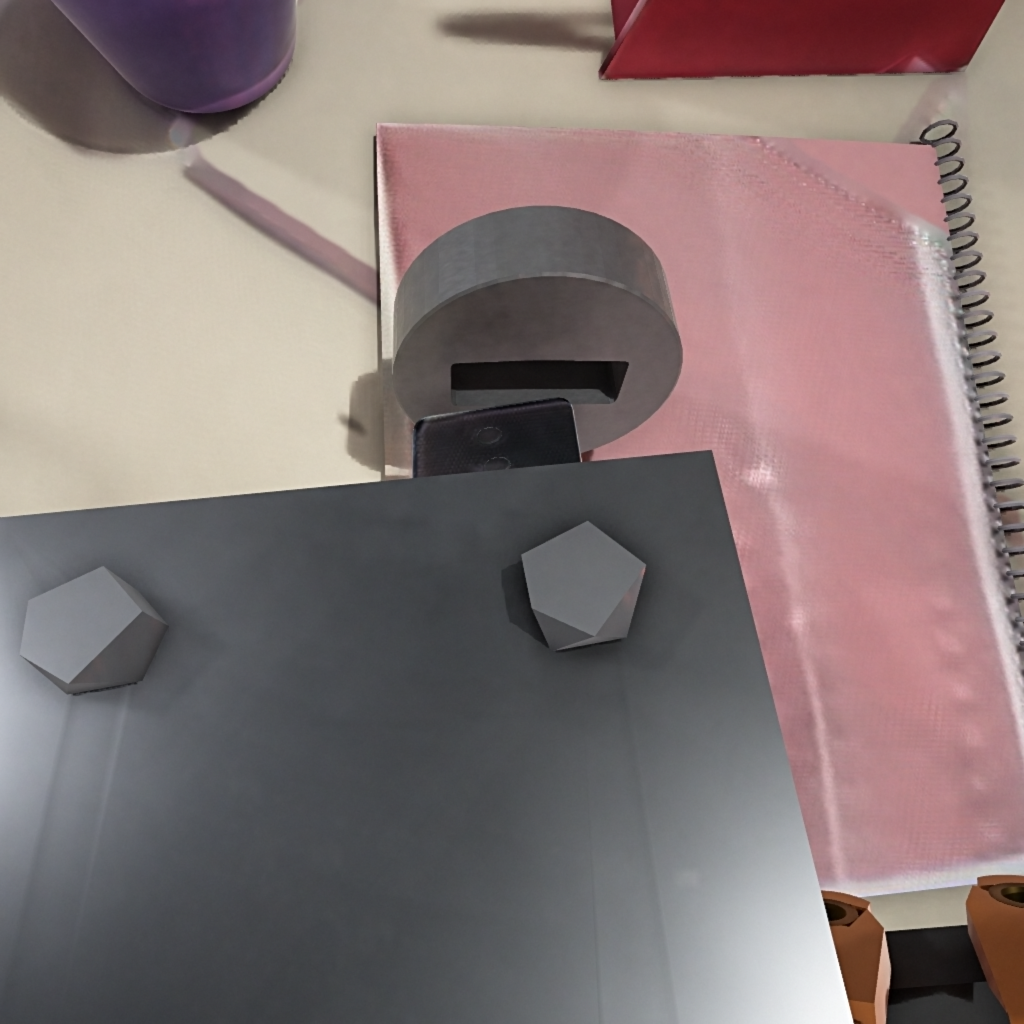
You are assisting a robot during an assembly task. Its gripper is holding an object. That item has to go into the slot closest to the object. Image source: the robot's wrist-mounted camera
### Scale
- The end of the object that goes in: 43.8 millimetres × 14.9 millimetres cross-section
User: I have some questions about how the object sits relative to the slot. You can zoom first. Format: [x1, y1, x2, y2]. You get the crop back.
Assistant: [290, 160, 710, 580]
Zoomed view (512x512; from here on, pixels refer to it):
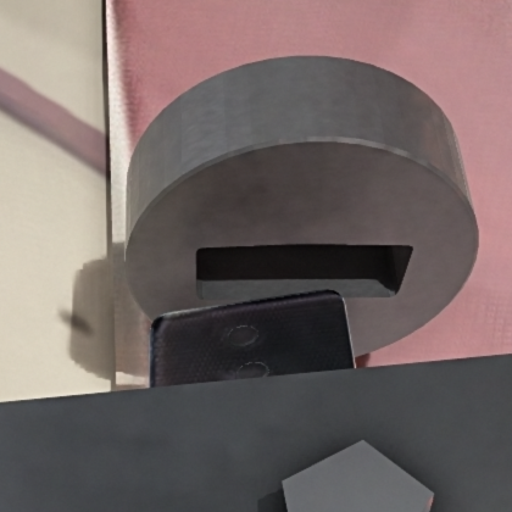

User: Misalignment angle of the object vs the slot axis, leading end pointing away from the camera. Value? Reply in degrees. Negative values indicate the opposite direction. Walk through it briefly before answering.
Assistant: Leading end at (249, 319)
10 mm back along its center line: (251, 353)
If it were straight, that would be at (251, 356)
The difference has a component of 2.7 px nearer to the camera
At about 2.52 px/mm, that's 2.7 / 2.52 = 1.1 mm
Its rear end leans asin(1.1 / 10) = 6° that way, so its leading end points further from the camera
Final answer: 6

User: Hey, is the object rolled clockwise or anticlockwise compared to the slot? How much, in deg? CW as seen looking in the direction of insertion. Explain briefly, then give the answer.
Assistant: Across its leading end, its midline runs from (161, 333) to (338, 306)
Matched to the slot, that would run from (158, 321) to (338, 318)
So it's rolled about 11° anticlockwise
Final answer: Anticlockwise, 11°

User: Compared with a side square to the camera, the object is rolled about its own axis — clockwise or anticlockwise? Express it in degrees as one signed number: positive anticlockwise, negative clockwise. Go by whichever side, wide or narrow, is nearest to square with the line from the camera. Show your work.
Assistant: Across its leading end, its midline runs from (161, 333) to (338, 306)
Square to the camera, that would run from (159, 326) to (338, 313)
So it's rolled about 6° anticlockwise
Final answer: 6

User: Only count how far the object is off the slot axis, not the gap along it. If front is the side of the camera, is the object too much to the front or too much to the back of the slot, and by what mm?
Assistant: Too much to the back, 5.0 mm.

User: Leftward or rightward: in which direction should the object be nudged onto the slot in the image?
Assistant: Rightward

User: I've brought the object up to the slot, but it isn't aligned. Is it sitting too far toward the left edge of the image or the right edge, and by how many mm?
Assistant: The left edge, 12.9 mm
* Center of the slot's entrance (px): (302, 272)
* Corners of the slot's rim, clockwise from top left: (195, 245), (415, 242), (399, 297), (196, 300)
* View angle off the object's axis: 48°
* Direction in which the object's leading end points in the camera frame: [-0.07, -0.81, 0.58]
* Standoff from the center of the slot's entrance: 8.3 mm
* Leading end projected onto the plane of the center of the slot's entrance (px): (247, 290)
